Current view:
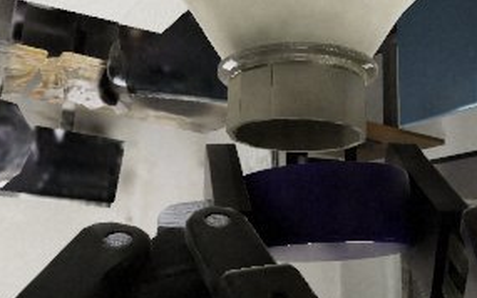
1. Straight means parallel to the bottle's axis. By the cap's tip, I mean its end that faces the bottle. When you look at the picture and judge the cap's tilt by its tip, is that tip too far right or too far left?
The tip is too far left.
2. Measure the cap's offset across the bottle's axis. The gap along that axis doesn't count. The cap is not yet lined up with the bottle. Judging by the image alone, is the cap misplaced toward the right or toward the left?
Toward the right
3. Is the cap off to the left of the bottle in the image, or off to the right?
It's off to the right.
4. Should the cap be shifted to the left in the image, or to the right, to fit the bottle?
It should be shifted to the left.
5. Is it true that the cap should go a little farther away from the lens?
Yes
